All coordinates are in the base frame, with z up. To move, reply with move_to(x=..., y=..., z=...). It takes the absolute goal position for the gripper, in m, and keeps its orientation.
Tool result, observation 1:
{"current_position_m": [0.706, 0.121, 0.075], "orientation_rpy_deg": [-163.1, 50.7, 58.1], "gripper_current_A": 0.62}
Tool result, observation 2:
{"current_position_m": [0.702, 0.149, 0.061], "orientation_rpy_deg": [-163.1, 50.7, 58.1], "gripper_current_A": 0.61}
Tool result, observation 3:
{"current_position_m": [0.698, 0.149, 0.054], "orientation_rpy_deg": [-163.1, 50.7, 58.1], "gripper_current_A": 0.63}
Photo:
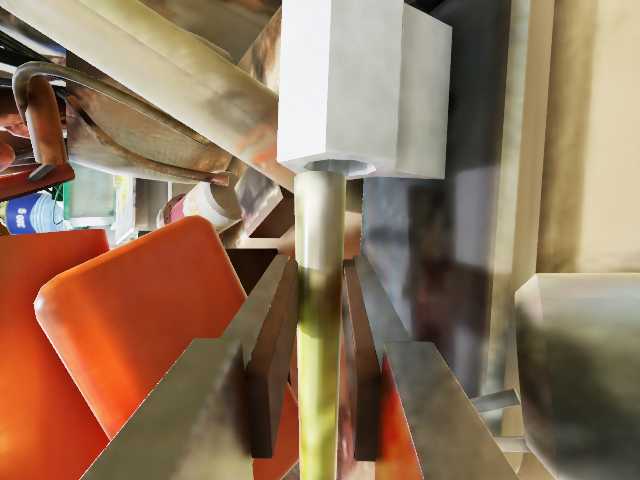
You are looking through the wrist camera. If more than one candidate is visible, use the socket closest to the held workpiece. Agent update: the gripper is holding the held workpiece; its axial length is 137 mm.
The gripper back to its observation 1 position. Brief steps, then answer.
Now at [0.698, 0.149, 0.054]
Move by [0.008, -0.028, 0.021]
x: 0.698 + 0.008 = 0.706
y: 0.149 - 0.028 = 0.121
z: 0.054 + 0.021 = 0.075
Answer: move_to(x=0.706, y=0.121, z=0.075)

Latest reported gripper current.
0.63 A
